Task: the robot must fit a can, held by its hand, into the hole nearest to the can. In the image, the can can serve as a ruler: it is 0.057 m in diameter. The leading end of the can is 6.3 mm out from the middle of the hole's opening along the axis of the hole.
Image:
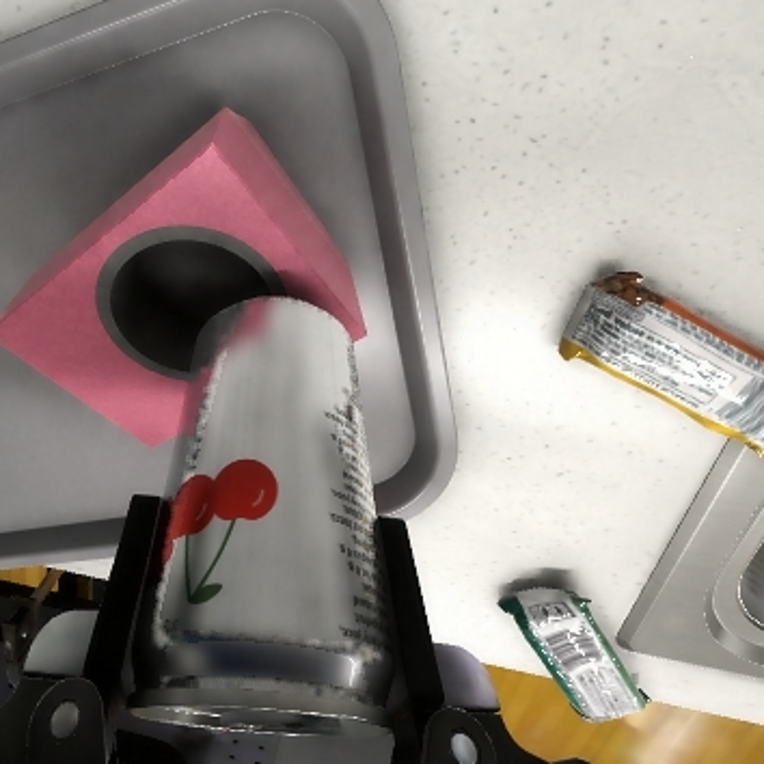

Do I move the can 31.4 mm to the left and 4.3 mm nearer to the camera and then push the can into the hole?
No. Swing the can's rear end 6.9° nearer to the camera, pivoting on its leading end. Then make that move, and push it straight in.
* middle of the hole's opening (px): [193, 314]
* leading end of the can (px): [274, 342]
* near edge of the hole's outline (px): [196, 240]
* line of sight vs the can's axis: 47.1°
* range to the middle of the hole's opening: 16.9 cm
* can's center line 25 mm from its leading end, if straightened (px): [274, 392]
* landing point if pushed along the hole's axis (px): [274, 332]
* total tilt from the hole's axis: 7.0°
